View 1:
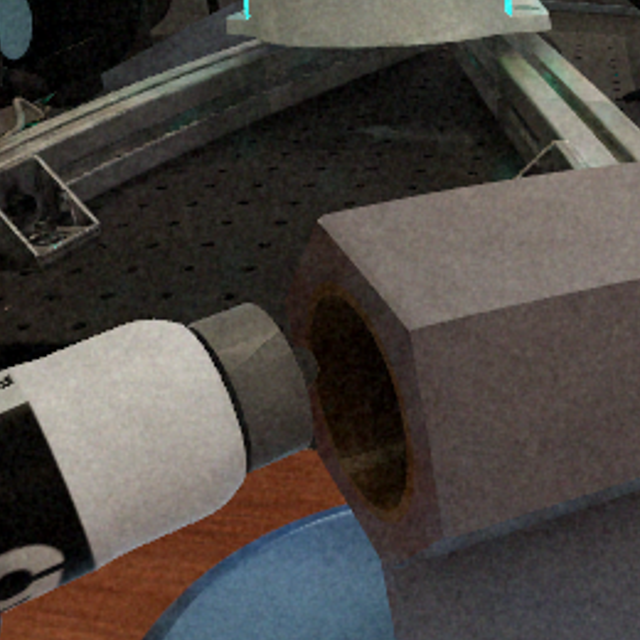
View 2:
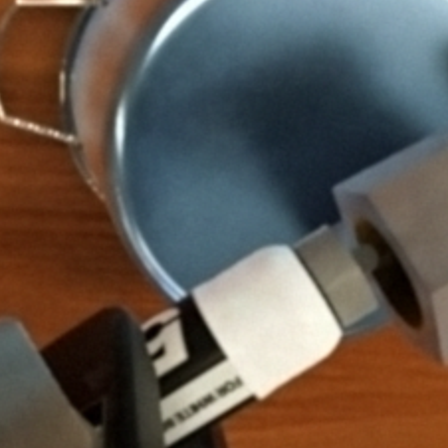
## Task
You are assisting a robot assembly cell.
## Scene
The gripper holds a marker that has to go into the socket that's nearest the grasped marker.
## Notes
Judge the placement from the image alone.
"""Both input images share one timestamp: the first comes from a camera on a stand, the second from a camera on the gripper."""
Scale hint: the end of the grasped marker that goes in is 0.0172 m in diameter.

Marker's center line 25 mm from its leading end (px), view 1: (31, 478)
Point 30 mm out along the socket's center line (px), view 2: (199, 379)
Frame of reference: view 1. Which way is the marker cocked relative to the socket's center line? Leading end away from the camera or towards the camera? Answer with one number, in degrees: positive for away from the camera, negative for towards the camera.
3
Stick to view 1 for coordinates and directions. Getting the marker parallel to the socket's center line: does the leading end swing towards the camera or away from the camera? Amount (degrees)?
Towards, 3 degrees
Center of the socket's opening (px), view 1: (355, 403)
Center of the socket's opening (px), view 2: (387, 274)
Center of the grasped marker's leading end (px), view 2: (376, 250)
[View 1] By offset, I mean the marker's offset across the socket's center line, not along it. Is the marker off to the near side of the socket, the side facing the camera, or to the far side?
far
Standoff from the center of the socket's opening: 1.0 mm
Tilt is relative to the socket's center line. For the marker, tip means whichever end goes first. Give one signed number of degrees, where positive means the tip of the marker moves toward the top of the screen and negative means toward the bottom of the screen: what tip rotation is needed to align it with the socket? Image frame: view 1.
-6
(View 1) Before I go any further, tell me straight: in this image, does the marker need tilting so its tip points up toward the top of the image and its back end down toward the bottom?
No
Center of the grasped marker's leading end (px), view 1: (316, 360)
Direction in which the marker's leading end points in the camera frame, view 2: [0.84, -0.52, -0.16]
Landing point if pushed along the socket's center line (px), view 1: (327, 357)
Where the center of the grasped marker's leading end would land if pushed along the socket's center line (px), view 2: (382, 247)
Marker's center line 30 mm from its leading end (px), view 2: (186, 369)
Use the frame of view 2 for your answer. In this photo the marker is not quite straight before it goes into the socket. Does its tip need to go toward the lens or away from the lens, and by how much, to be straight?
Away from the lens, 6°
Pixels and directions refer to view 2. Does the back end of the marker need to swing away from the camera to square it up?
No
